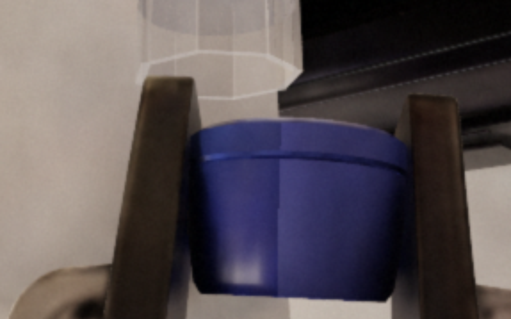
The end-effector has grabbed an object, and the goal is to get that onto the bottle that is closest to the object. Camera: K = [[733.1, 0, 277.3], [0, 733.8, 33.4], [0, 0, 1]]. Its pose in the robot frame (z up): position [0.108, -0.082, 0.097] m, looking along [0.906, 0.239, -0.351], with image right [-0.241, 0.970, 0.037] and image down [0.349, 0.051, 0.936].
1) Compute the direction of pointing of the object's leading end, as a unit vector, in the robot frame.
[-0.03, 0.08, -1.00]
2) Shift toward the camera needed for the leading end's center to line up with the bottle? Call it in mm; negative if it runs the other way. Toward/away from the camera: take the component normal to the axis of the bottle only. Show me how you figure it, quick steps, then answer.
Leading end at (298, 141), bottle at (218, 77)
Gap along the axis ≈ 11.0 mm
Pushed straight on, it lands at (294, 69)
Its miss has a component of 6.1 px toward the camera
Scale that way ≈ 1.97 px/mm
Offset = 6.1 / 1.97 = 3.1 mm
=> -3.1
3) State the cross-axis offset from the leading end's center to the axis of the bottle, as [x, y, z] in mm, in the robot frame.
[5.6, -10.7, 0.0]
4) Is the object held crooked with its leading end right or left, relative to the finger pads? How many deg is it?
0°
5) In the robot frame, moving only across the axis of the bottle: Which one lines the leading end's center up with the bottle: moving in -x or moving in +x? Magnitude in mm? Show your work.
Move right ≈ -11.6 mm, along [-0.22, 0.97, 0.00]
Move away from the camera ≈ 3.1 mm, along [0.97, 0.22, 0.00]
x: -11.6 × -0.22 + 3.1 × 0.97 = 5.6 mm
=> +x, 5.6 mm
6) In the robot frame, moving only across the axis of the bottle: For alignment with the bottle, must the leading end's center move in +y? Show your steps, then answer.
Move right ≈ -11.6 mm, along [-0.22, 0.97, 0.00]
Move away from the camera ≈ 3.1 mm, along [0.97, 0.22, 0.00]
y: -11.6 × 0.97 + 3.1 × 0.22 = -10.6 mm
=> No
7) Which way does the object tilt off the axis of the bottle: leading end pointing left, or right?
Right
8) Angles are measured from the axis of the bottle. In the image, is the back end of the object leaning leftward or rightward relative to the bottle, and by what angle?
Leftward, 5°
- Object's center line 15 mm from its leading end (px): (294, 248)
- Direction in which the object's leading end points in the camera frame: [0.05, -0.94, 0.34]
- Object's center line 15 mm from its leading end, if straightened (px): (303, 248)
